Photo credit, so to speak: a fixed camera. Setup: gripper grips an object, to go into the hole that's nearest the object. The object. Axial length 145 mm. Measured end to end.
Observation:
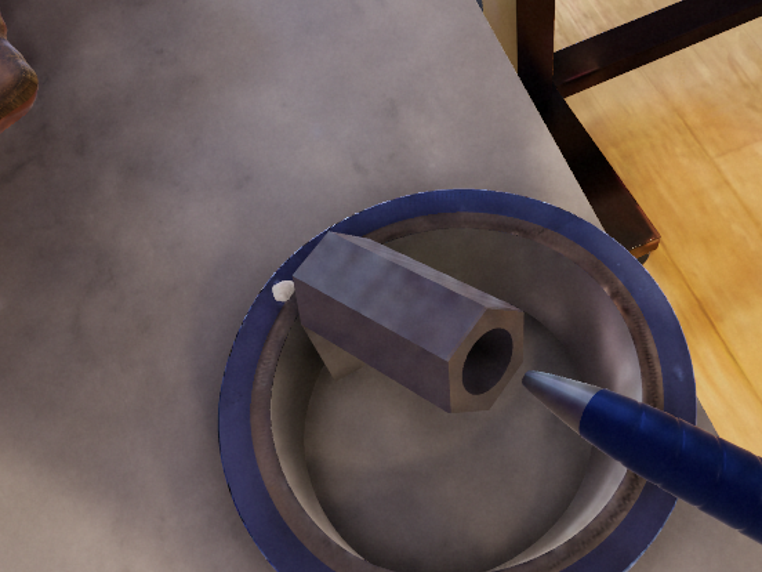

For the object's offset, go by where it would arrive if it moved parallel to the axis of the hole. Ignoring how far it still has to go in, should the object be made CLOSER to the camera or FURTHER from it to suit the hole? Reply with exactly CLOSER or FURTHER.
CLOSER
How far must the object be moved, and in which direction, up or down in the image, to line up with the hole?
1 mm down
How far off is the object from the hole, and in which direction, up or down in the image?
1 mm up
